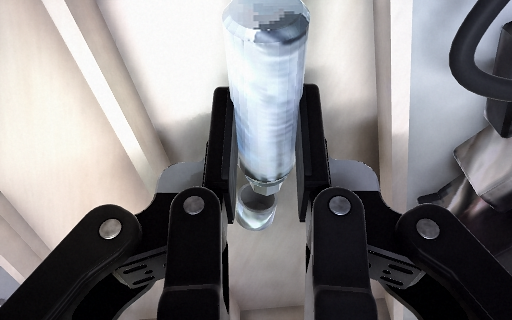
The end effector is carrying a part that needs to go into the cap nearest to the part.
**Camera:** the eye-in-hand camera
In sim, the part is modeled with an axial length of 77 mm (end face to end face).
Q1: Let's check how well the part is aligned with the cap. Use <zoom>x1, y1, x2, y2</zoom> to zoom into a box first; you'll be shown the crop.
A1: <zoom>170, 80, 350, 260</zoom>
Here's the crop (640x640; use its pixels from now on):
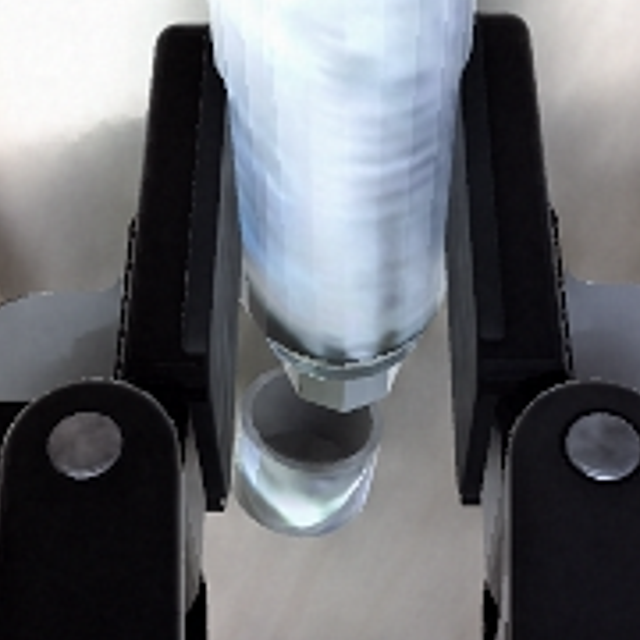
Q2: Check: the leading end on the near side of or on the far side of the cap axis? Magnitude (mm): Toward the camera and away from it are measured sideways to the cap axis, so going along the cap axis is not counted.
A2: near side, 3.0 mm
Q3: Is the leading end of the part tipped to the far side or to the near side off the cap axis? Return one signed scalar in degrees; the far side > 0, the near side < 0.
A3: +13
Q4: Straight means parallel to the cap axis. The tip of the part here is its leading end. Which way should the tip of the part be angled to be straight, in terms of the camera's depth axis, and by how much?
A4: Toward the camera, 13°
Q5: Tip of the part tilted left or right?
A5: Right
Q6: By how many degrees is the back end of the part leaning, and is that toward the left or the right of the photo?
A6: 7°, toward the left.
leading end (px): (342, 360)
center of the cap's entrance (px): (311, 416)
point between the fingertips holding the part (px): (342, 94)
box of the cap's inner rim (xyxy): [251, 371, 372, 464]
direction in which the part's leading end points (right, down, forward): [0.02, 0.59, 0.81]
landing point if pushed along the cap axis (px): (325, 438)
